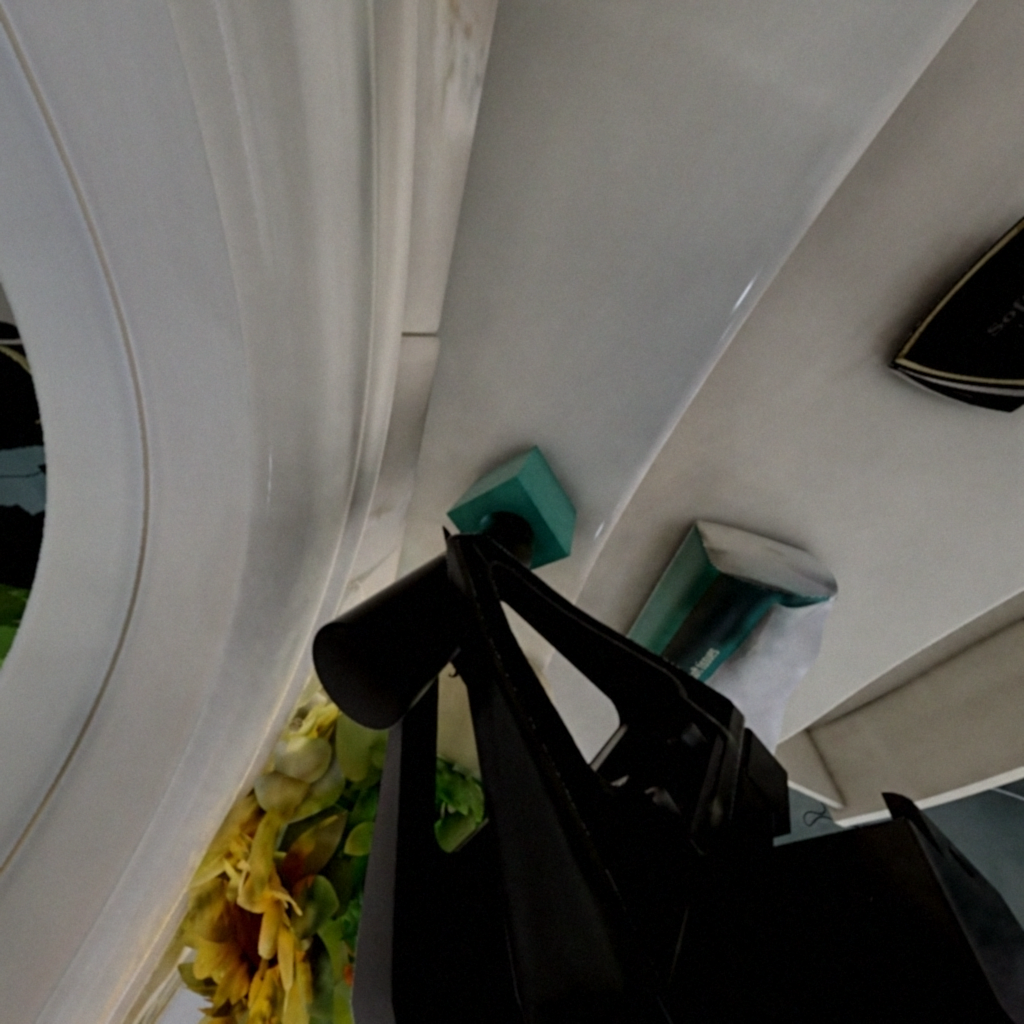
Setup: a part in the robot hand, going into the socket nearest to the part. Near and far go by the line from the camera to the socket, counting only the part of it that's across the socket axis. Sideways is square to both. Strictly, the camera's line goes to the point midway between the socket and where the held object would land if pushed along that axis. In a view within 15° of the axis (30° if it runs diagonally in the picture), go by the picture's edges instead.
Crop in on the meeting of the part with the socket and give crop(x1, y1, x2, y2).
crop(210, 420, 620, 830)
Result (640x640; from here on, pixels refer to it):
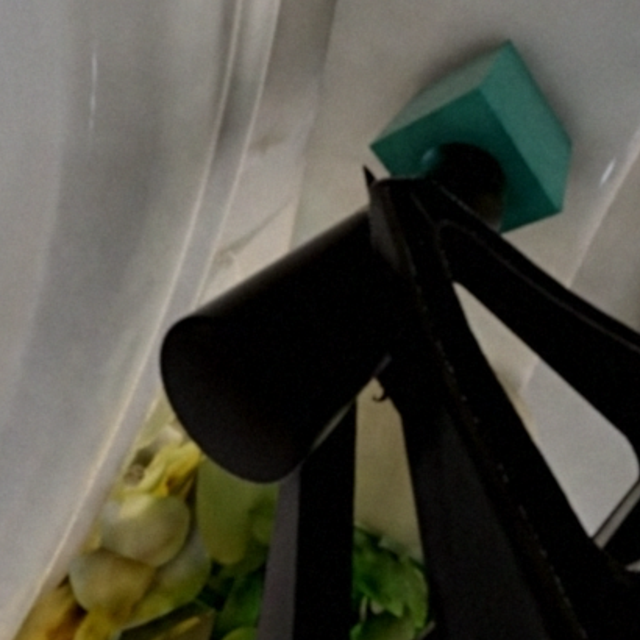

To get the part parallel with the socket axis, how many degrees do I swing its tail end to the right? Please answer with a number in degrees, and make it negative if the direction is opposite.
13

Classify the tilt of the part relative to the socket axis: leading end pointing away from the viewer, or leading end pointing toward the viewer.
away

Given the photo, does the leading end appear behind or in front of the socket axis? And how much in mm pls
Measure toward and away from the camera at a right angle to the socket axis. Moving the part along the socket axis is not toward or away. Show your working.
Leading end at (460, 201), socket at (462, 183)
Gap along the axis ≈ 5.9 mm
Pushed straight in, it lands at (466, 188)
Its miss has a component of 3.2 px away from the viewer
Scale that way ≈ 2.96 px/mm
Offset = 3.2 / 2.96 = 1.1 mm
So: 1.1 mm behind

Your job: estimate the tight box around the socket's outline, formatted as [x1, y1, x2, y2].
[418, 142, 507, 220]

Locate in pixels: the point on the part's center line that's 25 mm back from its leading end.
(414, 241)

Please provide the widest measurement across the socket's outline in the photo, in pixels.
93

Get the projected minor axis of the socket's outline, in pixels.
75

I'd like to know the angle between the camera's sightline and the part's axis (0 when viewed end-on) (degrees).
32

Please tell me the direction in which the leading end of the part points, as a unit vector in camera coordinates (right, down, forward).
[0.39, -0.24, 0.89]
